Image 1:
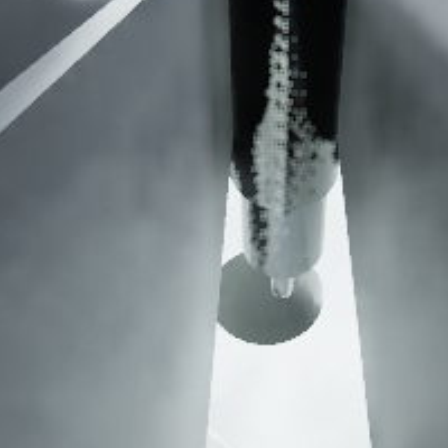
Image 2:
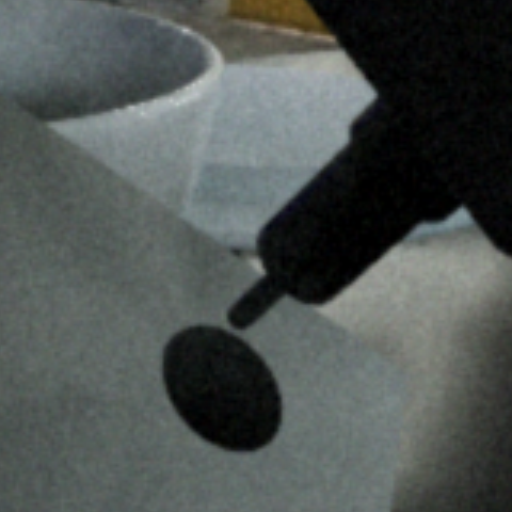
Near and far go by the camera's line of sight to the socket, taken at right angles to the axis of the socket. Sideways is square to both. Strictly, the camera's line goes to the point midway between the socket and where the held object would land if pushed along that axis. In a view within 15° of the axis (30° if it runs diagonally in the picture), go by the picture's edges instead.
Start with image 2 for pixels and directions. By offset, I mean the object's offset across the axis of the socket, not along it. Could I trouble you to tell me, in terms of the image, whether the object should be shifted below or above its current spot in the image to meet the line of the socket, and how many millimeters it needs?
Below, 4 mm

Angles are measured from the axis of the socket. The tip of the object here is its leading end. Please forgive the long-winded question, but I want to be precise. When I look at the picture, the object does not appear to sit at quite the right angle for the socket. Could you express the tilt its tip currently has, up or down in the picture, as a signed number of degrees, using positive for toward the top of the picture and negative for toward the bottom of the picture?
-2°

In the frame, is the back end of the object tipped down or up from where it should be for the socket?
up

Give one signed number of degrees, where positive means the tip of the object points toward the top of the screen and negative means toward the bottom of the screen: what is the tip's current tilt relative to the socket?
-2
